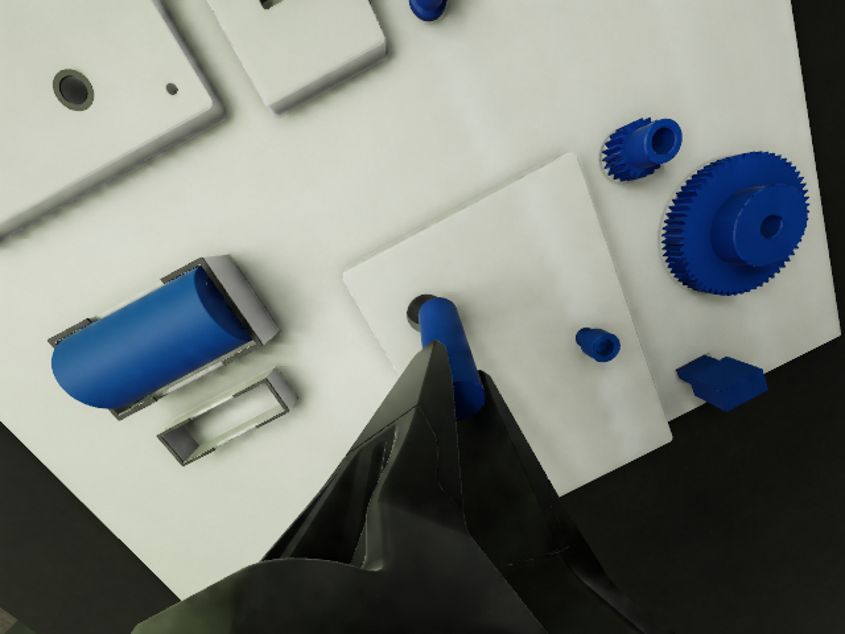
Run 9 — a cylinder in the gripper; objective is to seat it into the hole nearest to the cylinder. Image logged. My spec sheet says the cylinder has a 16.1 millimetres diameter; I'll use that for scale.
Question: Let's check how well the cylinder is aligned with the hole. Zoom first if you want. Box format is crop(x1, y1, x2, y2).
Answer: crop(350, 250, 540, 440)
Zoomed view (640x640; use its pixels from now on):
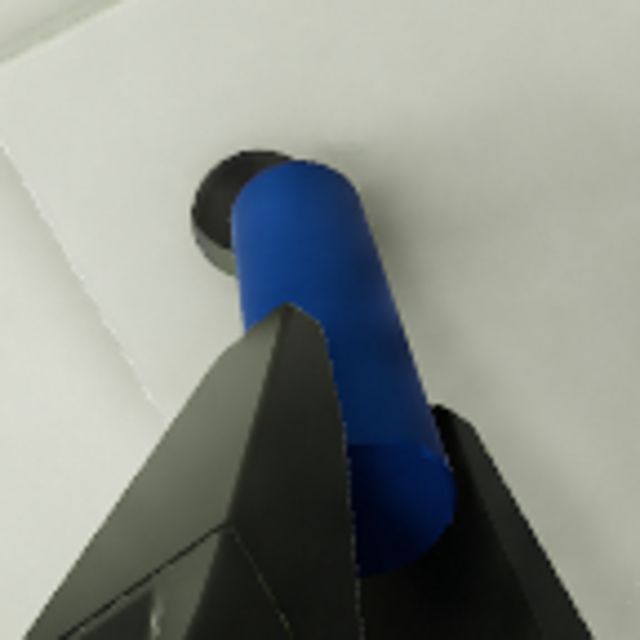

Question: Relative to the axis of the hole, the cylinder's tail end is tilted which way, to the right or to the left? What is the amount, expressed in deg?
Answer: left, 1°

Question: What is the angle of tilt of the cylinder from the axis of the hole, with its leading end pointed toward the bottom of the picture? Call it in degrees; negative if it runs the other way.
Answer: -16

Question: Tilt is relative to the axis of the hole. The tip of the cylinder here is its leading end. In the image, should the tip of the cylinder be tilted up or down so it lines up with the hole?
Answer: down

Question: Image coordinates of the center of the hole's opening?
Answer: (259, 216)

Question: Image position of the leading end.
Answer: (296, 217)

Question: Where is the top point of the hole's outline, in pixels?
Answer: (259, 149)

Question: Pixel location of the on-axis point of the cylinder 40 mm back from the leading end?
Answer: (345, 438)

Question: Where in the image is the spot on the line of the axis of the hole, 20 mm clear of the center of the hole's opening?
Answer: (278, 258)

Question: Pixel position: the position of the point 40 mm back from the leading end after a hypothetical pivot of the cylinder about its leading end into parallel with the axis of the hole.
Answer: (361, 324)

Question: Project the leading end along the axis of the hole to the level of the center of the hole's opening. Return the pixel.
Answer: (291, 209)
